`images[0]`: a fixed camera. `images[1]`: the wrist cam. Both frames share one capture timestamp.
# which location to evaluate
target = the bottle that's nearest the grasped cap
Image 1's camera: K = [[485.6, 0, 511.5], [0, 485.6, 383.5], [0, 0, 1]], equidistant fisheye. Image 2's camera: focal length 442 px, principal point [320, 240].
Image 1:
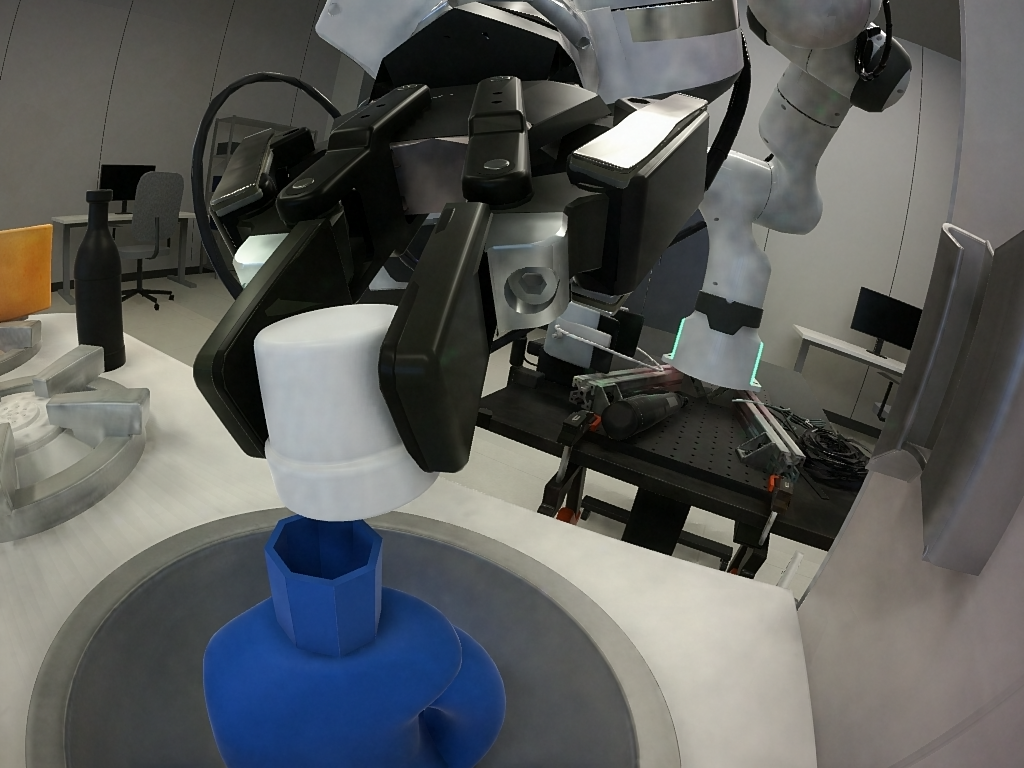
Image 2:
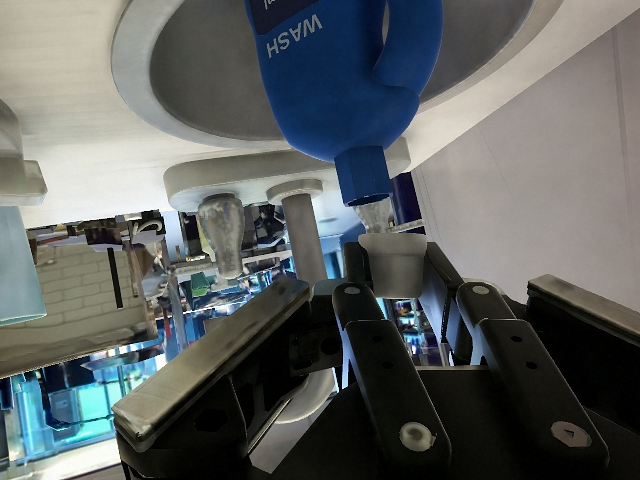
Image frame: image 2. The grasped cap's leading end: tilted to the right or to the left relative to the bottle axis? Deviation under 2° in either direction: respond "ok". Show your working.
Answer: Leading end at [392, 235]
20 mm back along its center line: [392, 289]
If it were straight, that would be at [404, 287]
The difference has a component of 12.3 px to the left
At about 2.72 px/mm, that's 12.3 / 2.72 = 4.5 mm
Its rear end leans asin(4.5 / 20) = 13° that way, so its leading end points to the right
=> right

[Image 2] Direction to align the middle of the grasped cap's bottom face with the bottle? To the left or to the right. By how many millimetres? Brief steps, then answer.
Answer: Leading end at [392, 235], bottle at [368, 200]
Gap along the axis ≈ 15.2 mm
Pushed straight on, it lands at [383, 196]
Its miss has a component of 14.9 px to the right
Scale that way ≈ 2.65 px/mm
Offset = 14.9 / 2.65 = 5.6 mm
=> 5.6 mm left

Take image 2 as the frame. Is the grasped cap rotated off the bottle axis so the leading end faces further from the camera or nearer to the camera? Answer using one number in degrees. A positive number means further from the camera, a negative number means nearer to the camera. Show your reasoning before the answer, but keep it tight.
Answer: If it were straight, the grasped cap would be seen about 85° from end-on
It's seen about 85° from end-on
Its rear end leans 85 - 85 = 0°
=> 0

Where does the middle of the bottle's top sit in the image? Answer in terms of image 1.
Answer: [324, 543]

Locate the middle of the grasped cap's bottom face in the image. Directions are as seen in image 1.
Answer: [358, 471]

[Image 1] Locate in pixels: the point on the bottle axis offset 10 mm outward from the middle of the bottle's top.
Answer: [322, 494]

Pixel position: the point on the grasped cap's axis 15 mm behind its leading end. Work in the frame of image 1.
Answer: [339, 376]

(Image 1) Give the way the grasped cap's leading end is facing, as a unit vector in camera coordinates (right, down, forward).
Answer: [0.05, 0.93, 0.36]

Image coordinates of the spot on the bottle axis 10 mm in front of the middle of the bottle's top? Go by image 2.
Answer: [374, 225]

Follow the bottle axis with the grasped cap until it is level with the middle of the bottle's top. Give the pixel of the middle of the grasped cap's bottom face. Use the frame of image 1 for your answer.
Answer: [357, 548]

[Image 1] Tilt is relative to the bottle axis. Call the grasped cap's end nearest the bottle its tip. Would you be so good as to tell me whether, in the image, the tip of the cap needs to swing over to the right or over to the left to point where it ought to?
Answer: It needs to swing 13° over to the left.

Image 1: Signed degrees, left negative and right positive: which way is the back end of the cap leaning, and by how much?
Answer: -13°
